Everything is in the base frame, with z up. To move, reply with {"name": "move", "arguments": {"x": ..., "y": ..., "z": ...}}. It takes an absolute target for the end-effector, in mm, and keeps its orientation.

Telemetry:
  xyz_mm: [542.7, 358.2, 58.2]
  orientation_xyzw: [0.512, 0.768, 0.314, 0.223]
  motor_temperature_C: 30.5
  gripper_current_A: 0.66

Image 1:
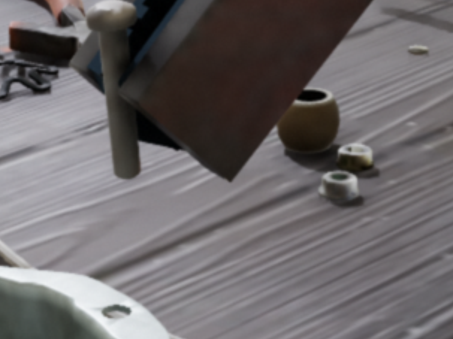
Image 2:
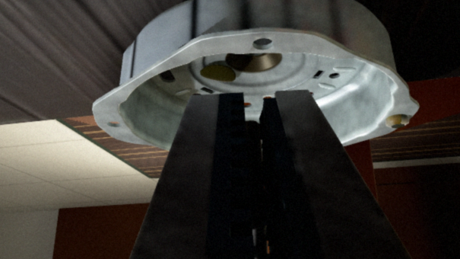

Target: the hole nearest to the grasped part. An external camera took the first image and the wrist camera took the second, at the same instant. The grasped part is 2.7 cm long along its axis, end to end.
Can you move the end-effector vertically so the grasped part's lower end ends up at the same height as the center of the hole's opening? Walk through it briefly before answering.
Now at [542.7, 358.2, 58.2]
Move by [0.0, 0.0, -20.8]
x: 542.7 + 0.0 = 542.7
y: 358.2 + 0.0 = 358.2
z: 58.2 - 20.8 = 37.4
So: {"name": "move", "arguments": {"x": 542.7, "y": 358.2, "z": 37.4}}
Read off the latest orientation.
[0.512, 0.768, 0.314, 0.223]
